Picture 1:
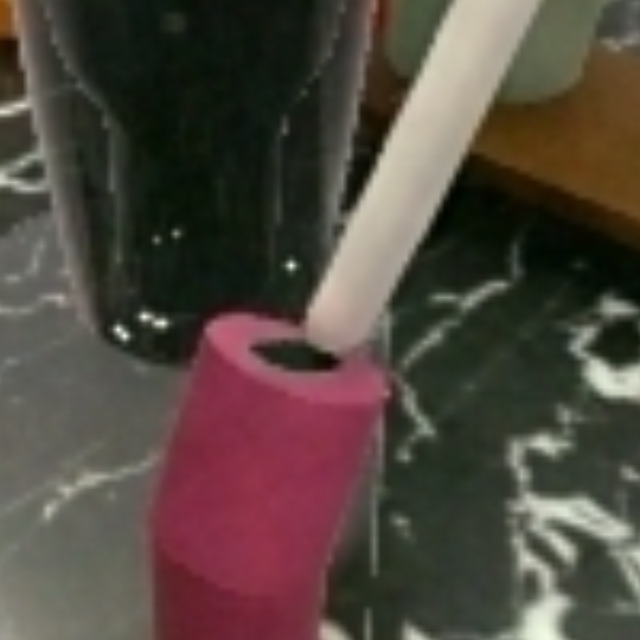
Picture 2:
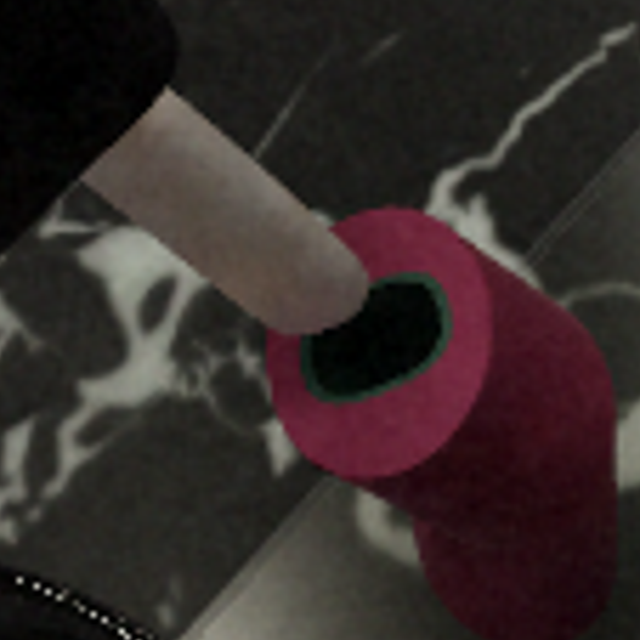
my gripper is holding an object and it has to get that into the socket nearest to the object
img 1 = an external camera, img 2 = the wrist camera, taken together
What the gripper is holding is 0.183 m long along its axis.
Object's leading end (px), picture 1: [326, 349]
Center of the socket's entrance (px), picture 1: [297, 355]
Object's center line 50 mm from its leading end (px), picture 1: [476, 42]
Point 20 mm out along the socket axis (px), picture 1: [338, 231]
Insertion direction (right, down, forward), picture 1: [-0.29, 0.94, 0.16]
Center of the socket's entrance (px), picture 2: [374, 337]
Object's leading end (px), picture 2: [338, 314]
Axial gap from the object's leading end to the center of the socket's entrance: 2.3 mm
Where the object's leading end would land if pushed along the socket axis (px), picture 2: [348, 320]
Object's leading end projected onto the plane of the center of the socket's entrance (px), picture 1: [322, 363]
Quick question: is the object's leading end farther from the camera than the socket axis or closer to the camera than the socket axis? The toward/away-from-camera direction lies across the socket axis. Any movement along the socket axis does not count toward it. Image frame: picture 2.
Farther
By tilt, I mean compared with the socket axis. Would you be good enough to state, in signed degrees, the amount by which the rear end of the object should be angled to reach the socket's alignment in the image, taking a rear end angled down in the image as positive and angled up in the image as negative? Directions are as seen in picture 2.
+6°
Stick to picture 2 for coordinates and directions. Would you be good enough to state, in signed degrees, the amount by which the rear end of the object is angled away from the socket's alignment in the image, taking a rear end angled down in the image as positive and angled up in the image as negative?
-6°
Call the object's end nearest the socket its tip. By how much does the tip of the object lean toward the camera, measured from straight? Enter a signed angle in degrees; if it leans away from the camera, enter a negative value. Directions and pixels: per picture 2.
6°
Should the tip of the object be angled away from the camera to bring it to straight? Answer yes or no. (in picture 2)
yes
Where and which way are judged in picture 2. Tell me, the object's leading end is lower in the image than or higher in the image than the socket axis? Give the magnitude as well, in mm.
Higher, 0.1 mm
